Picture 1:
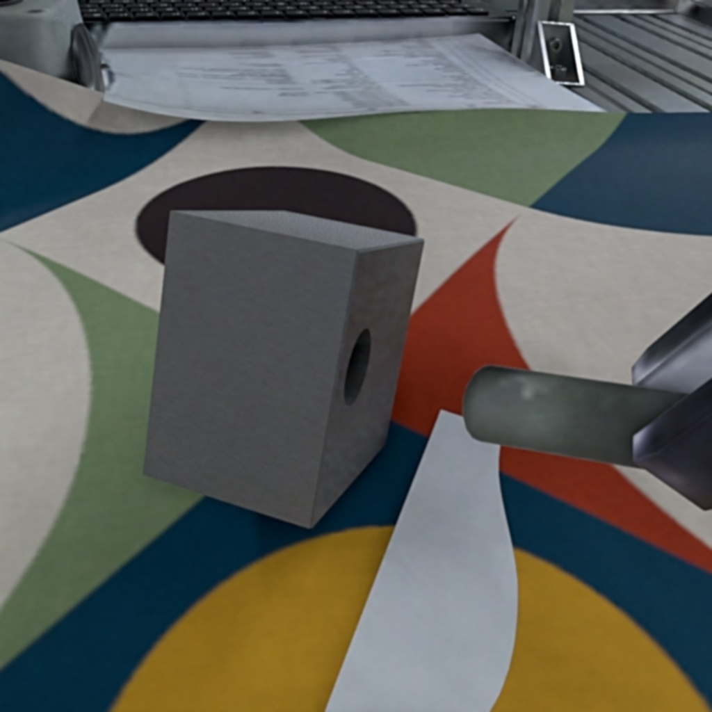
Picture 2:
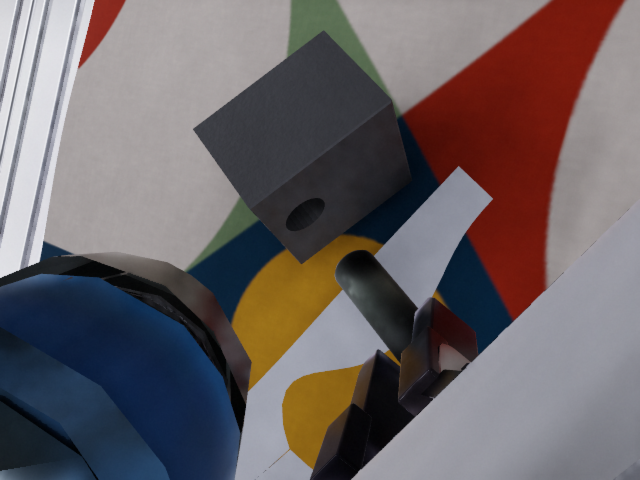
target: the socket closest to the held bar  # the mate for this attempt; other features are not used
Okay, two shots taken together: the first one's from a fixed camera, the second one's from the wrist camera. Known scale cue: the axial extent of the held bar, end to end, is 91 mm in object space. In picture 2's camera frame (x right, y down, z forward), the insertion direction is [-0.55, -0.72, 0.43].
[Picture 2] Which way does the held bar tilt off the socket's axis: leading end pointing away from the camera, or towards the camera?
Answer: away

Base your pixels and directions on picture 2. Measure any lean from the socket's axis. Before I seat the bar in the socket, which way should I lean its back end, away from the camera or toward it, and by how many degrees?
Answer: Away from the camera, by 5 degrees.

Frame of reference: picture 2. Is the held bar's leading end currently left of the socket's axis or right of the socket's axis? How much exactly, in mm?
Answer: 2.1 mm right

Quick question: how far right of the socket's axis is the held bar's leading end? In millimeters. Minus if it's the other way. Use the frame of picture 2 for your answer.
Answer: +2.1

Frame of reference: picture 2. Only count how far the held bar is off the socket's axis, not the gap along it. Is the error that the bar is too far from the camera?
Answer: Yes
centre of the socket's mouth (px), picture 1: [357, 367]
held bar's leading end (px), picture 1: [463, 399]
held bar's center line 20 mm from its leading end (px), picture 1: [562, 415]
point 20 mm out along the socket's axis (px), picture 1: [449, 390]
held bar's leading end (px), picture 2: [347, 259]
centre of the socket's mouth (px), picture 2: [305, 214]
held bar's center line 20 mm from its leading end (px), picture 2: [381, 301]
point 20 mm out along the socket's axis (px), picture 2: [336, 255]
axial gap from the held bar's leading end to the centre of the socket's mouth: 22.9 mm
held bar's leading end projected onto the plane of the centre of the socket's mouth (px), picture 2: [311, 213]
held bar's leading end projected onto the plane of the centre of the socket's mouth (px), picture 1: [359, 373]

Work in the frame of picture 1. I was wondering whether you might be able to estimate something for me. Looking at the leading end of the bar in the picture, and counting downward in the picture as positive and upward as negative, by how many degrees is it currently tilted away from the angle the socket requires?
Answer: +5°
